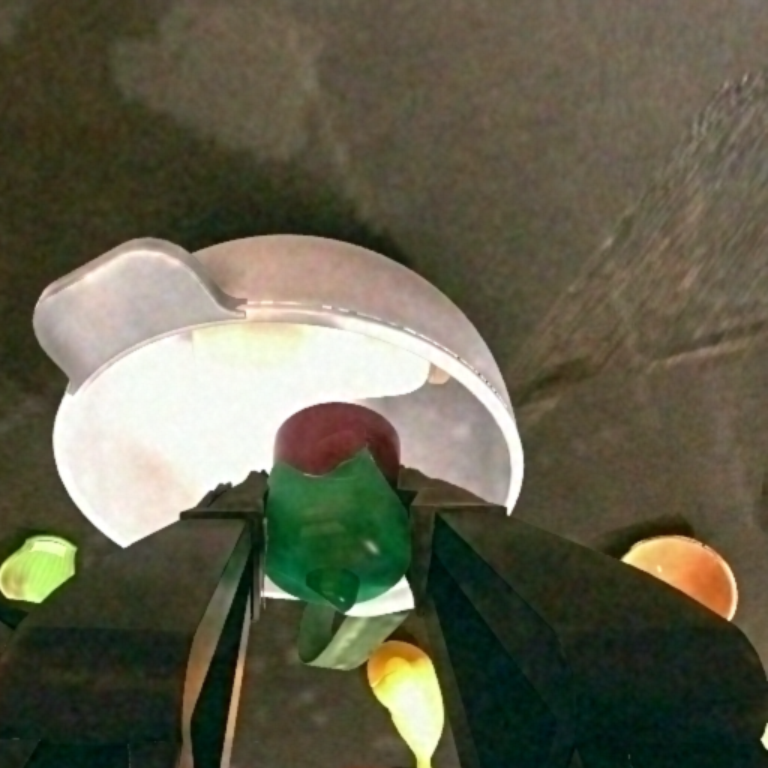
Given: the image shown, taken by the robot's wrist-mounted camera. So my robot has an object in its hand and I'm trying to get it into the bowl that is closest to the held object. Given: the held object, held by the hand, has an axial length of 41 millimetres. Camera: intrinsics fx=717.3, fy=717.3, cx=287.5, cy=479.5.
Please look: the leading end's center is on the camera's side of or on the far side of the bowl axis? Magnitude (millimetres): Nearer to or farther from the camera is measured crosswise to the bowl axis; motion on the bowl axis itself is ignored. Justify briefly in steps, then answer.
Leading end at (336, 446), bowl at (285, 491)
Gap along the axis ≈ 12.4 mm
Pushed straight in, it lands at (337, 404)
Its miss has a component of 88.2 px towards the camera
Scale that way ≈ 2.59 px/mm
Offset = 88.2 / 2.59 = 34.1 mm
Answer: 34.1 mm to the camera's side

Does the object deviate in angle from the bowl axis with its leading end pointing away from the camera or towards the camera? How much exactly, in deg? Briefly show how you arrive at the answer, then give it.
Leading end at (336, 446)
30 mm back along its center line: (334, 559)
If it were straight, that would be at (333, 567)
The difference has a component of 7.5 px towards the camera
At about 2.71 px/mm, that's 7.5 / 2.71 = 2.8 mm
Its back end leans asin(2.8 / 30) = 5° that way, so its leading end points away from the camera
Answer: 5° away

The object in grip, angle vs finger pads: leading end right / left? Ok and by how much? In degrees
3° right
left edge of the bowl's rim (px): (70, 479)
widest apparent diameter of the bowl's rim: 444 px
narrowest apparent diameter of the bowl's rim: 269 px
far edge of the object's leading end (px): (332, 488)
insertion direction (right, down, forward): [0.06, -0.80, 0.60]
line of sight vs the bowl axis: 54°
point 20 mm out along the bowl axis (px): (280, 556)
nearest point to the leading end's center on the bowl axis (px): (282, 530)
